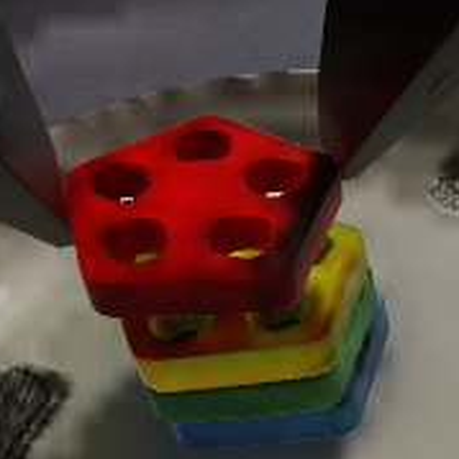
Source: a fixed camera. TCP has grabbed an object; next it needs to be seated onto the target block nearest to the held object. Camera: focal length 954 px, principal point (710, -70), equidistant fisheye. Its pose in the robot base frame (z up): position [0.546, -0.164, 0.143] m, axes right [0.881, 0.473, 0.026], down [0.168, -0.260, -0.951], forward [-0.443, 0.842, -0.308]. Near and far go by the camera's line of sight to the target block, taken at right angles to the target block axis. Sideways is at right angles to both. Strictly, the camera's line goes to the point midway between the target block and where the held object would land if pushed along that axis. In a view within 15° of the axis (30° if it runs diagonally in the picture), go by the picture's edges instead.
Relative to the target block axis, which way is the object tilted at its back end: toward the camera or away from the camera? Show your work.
Lower end at (202, 230)
10 mm back along its center line: (192, 186)
If it were straight, that would be at (190, 184)
The difference has a component of 1.8 px toward the camera
At about 2.88 px/mm, that's 1.8 / 2.88 = 0.6 mm
Its back end leans asin(0.6 / 10) = 3° that way, so its lower end points away from the camera
Final answer: Toward
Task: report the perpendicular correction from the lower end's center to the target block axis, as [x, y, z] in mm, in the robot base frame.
[-0.7, 3.8, 0.0]
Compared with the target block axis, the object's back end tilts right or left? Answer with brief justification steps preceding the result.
Lower end at (202, 230)
10 mm back along its center line: (192, 186)
If it were straight, that would be at (190, 184)
The difference has a component of 2.1 px right
At about 5.39 px/mm, that's 2.1 / 5.39 = 0.4 mm
Its back end leans asin(0.4 / 10) = 2° that way, so its lower end points left
Final answer: Right
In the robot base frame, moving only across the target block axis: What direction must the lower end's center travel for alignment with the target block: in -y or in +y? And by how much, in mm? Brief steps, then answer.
Move right ≈ 3.0 mm, along [0.45, 0.89, 0.00]
Move away from the camera ≈ 2.3 mm, along [-0.89, 0.45, 0.00]
y: 3.0 × 0.89 + 2.3 × 0.45 = 3.7 mm
Final answer: +y, 3.7 mm
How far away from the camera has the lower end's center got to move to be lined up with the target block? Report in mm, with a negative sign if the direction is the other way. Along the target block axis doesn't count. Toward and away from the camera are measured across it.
2.3
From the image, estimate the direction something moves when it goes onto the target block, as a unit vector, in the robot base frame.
[0.00, 0.00, -1.00]
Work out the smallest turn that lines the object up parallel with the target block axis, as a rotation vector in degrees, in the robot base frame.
[0, -4, 0]
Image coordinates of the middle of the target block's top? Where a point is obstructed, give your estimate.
(229, 271)
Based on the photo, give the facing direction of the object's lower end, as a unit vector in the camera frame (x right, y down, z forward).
[-0.09, 0.94, 0.34]
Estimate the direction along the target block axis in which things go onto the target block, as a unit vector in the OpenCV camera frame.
[-0.03, 0.95, 0.31]
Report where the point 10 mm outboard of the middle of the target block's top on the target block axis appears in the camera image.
(218, 228)
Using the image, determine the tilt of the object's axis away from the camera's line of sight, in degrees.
53°
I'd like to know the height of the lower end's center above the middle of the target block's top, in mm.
11.9 mm
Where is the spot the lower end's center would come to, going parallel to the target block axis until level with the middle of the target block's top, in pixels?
(217, 281)
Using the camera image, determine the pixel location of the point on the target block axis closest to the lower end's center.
(216, 220)
